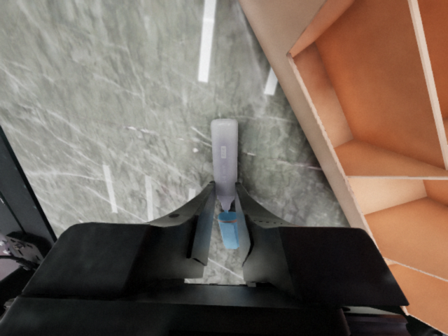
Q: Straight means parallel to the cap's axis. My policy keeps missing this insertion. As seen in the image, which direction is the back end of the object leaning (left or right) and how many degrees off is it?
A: Right, 8 degrees
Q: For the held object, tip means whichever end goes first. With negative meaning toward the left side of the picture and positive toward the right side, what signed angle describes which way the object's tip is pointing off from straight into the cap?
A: -8°
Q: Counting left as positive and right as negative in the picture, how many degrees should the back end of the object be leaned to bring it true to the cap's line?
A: 8°
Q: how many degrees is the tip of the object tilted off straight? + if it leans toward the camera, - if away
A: -3°
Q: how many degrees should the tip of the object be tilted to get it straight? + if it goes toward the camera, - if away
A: +3°
